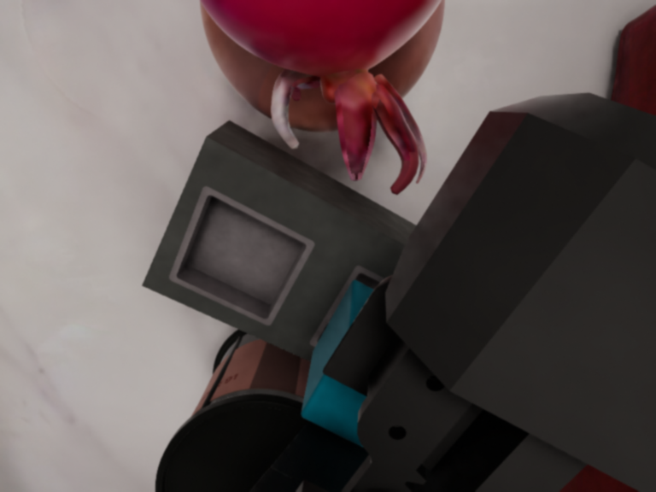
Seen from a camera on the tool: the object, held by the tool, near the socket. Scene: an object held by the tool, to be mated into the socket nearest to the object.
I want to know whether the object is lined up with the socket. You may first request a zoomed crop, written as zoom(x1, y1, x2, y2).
zoom(220, 212, 500, 492)
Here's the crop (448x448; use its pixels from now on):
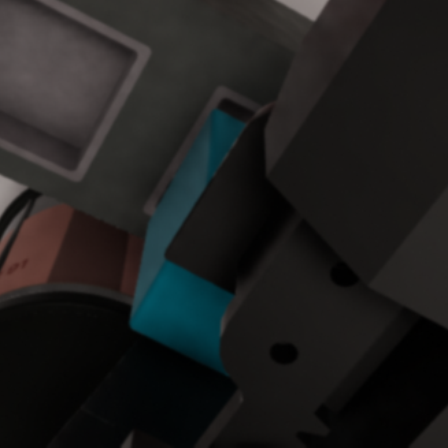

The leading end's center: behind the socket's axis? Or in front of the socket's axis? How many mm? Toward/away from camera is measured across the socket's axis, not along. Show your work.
Leading end at [247, 202], socket at [253, 187]
Gap along the axis ≈ 9.1 mm
Pushed straight in, it lands at [245, 181]
Its miss has a component of 7.2 px toward the viewer
Scale that way ≈ 2.89 px/mm
Offset = 7.2 / 2.89 = 2.5 mm
Answer: 2.5 mm in front

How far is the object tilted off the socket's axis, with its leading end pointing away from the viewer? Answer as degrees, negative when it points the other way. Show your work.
If it were straight, the object would be seen about 39° from end-on
It's seen about 33° from end-on
Its back end leans 39 - 33 = 6° toward the viewer, so its leading end points away from the viewer
Answer: 6

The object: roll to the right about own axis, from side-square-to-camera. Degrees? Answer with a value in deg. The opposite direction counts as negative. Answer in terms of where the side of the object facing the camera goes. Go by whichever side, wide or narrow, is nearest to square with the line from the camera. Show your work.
Across its leading end, its midline runs from [176, 165] to [317, 238]
Square to the camera, that would run from [166, 203] to [330, 201]
So it's rolled about 33° to the right
Answer: 33

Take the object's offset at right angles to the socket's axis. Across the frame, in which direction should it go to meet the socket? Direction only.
right

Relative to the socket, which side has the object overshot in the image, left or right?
Left

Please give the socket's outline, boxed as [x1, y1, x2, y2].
[147, 96, 363, 267]

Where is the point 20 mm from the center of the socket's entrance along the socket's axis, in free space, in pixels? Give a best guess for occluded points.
[260, 237]

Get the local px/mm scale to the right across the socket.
3.6

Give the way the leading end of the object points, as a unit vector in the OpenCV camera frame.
[0.09, -0.36, 0.93]

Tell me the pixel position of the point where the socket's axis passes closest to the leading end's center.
[256, 208]
